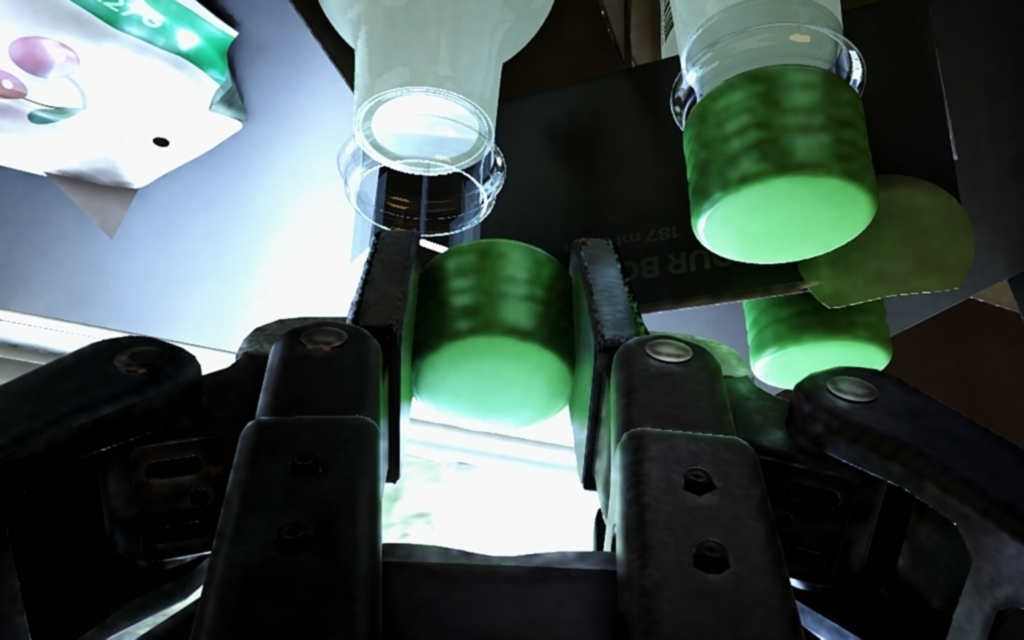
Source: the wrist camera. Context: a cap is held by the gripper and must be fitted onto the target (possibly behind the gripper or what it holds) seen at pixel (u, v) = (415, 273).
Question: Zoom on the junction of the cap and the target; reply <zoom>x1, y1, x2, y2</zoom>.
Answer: <zoom>220, 120, 740, 640</zoom>
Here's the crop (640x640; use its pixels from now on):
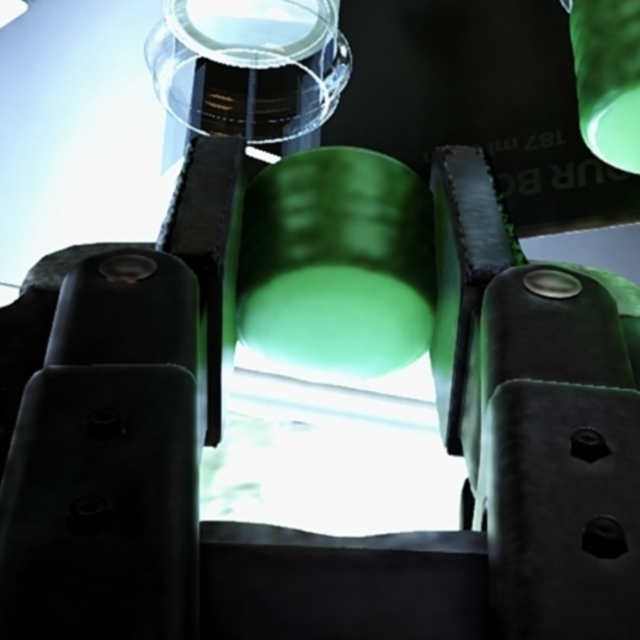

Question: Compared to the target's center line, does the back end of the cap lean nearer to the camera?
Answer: yes

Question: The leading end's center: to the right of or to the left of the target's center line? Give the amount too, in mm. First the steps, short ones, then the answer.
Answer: Leading end at (338,215), target at (240,188)
Gap along the axis ≈ 4.8 mm
Pushed straight on, it lands at (339,182)
Its miss has a component of 99.0 px to the right
Scale that way ≈ 7.82 px/mm
Offset = 99.0 / 7.82 = 12.7 mm
Final answer: 12.7 mm right
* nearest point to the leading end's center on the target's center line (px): (238,221)
